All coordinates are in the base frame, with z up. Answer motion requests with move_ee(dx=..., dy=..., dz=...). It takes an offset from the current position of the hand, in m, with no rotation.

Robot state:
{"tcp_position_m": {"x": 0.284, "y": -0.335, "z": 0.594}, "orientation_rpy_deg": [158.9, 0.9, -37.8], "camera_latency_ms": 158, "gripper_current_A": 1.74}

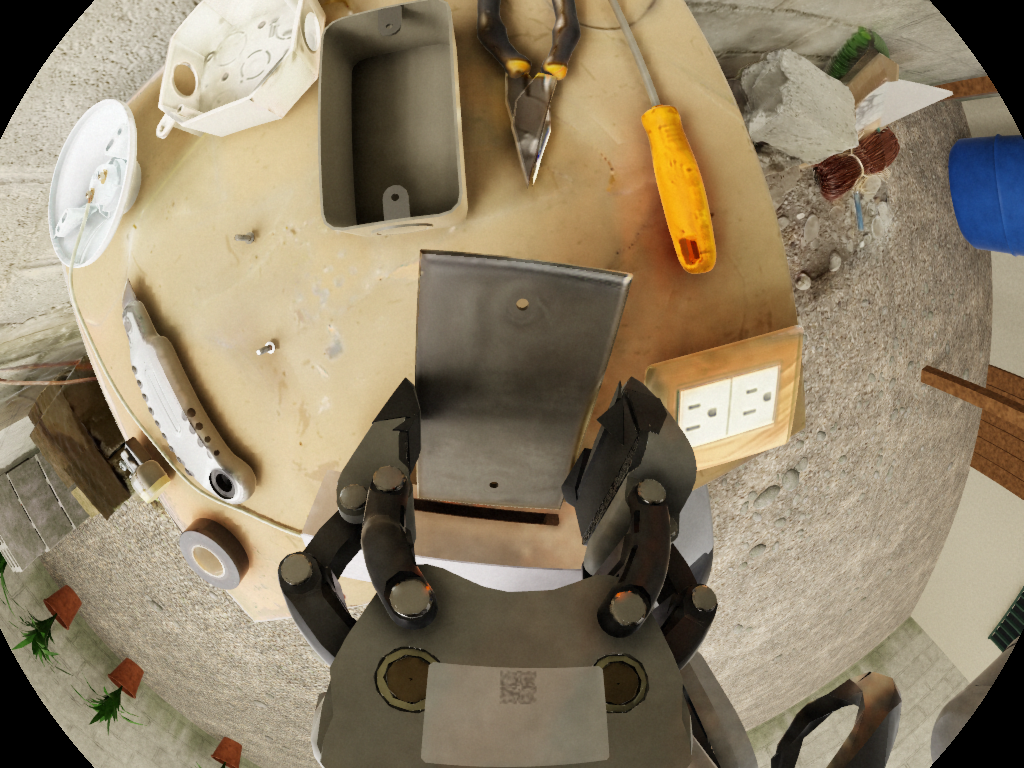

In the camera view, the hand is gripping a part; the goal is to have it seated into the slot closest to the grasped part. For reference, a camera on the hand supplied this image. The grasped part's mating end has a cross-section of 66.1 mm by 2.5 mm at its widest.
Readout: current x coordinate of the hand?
0.284
